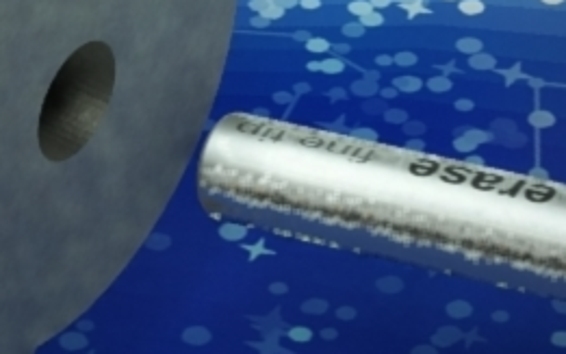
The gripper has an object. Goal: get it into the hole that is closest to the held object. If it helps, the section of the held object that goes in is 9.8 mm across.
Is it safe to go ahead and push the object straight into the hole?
Not yet. Swing the object's tail end 10 degrees toward the bottom of the picture and 4 degrees to the far side, pivoting on its leading end. Then push it straight in.
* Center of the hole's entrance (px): (77, 101)
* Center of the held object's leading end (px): (221, 164)
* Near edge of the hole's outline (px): (48, 88)
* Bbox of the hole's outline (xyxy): [37, 40, 115, 161]
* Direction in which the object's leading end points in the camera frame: [-0.84, -0.18, 0.52]
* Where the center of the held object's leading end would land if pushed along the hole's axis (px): (81, 100)
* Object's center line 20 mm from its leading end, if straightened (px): (409, 249)
